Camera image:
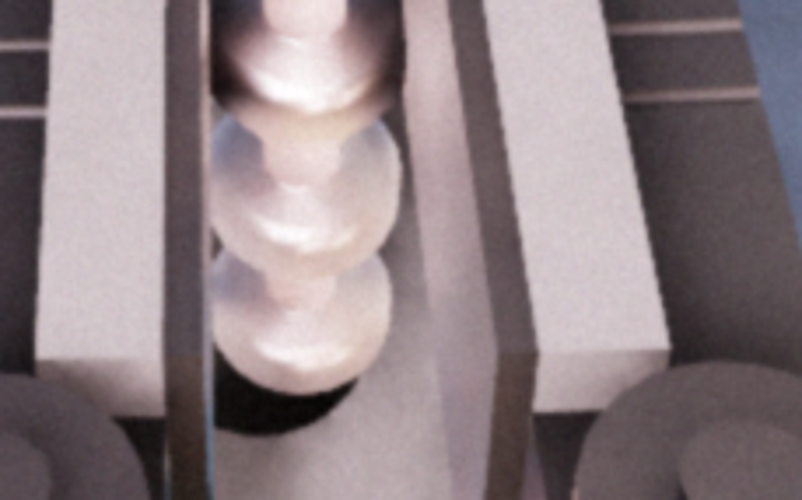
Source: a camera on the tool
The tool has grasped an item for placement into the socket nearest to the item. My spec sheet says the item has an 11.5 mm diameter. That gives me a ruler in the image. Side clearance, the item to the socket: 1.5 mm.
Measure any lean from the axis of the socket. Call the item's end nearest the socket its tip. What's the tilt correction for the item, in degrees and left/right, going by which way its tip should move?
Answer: 4° right
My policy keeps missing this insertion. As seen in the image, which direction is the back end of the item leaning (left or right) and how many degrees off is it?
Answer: Right, 4 degrees
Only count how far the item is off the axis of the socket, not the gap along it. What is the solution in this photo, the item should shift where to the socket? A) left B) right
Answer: A
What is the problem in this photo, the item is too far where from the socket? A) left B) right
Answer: B
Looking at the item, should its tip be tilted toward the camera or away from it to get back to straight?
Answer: away
